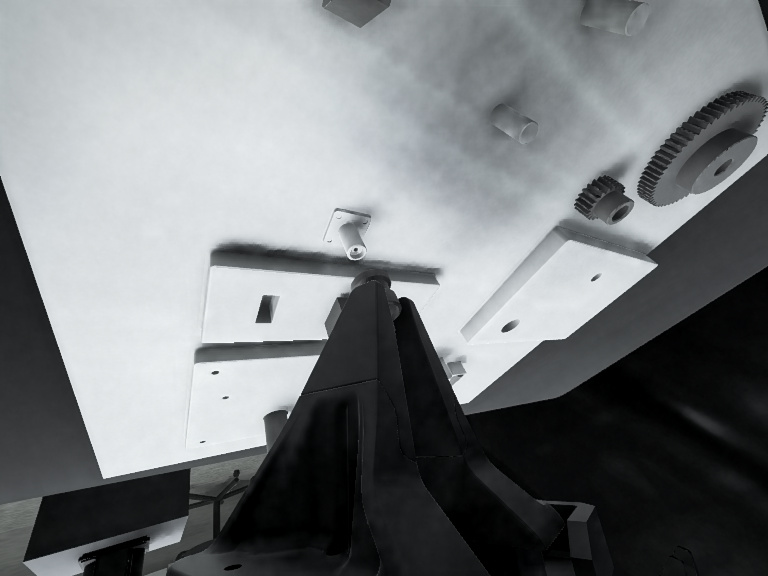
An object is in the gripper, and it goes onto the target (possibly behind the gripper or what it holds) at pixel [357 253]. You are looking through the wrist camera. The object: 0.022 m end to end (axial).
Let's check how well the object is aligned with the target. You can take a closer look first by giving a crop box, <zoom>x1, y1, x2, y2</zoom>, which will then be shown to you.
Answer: <zoom>320, 230, 420, 330</zoom>
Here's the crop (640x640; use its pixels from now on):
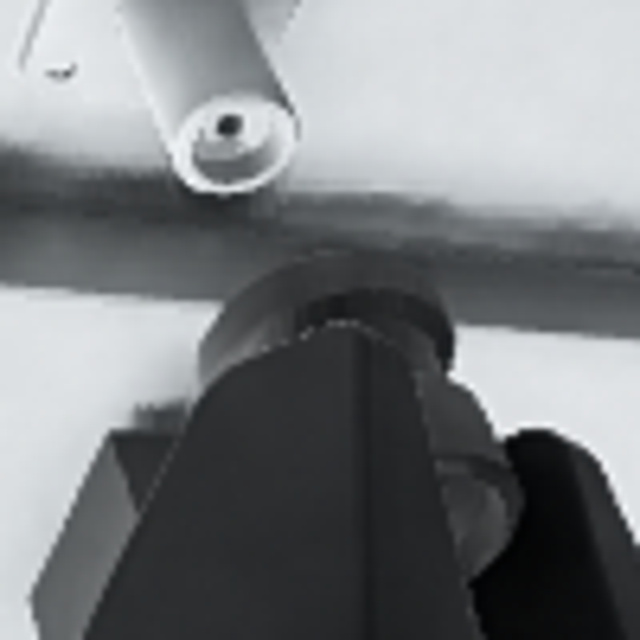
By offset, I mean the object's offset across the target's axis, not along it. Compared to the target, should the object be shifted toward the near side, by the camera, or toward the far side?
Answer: Toward the far side, 2 mm.
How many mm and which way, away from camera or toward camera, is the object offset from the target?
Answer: 2 mm toward the camera.
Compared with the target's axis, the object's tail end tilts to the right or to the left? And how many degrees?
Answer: Left, 1 degree
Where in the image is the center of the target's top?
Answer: x=238, y=147
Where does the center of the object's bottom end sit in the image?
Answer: x=318, y=338
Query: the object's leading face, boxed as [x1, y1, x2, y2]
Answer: [192, 243, 439, 425]
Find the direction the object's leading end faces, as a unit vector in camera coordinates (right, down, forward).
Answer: [-0.33, -0.72, 0.61]
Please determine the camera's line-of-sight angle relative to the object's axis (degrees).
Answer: 51 degrees
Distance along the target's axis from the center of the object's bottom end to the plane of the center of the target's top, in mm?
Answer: 19 mm
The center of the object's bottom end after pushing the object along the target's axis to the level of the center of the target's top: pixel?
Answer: x=226, y=131
